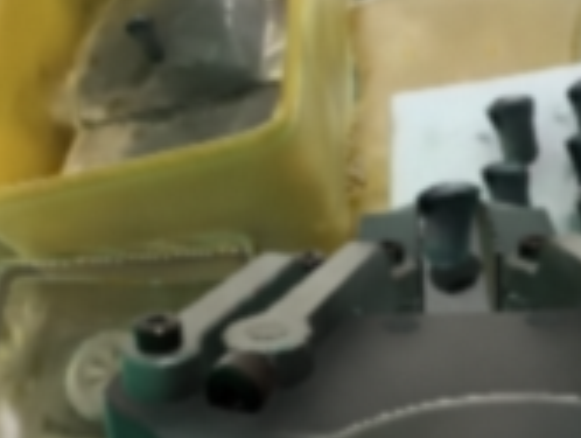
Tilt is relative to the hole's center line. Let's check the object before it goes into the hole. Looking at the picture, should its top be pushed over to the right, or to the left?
Left
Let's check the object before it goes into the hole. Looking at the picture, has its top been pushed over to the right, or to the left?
Right
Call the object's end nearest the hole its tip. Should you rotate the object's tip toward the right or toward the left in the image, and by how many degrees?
Toward the right, 12°
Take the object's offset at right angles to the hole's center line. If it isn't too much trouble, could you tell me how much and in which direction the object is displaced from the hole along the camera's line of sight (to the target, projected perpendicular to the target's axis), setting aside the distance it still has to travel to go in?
6.9 mm toward the camera
